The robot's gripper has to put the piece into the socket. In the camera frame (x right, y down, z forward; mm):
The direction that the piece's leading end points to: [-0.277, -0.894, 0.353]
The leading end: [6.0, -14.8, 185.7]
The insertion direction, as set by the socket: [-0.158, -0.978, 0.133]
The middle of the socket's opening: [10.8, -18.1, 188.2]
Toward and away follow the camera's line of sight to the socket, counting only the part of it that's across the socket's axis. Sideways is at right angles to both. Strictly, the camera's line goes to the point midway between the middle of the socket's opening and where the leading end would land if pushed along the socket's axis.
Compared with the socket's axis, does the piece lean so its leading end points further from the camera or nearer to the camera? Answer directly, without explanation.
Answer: Further

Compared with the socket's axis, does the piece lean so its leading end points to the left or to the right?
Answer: Left

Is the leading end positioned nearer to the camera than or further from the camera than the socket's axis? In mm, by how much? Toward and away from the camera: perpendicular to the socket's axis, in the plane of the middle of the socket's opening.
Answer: 2.4 mm nearer

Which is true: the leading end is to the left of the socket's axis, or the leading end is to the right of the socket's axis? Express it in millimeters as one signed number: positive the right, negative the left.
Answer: -5.1
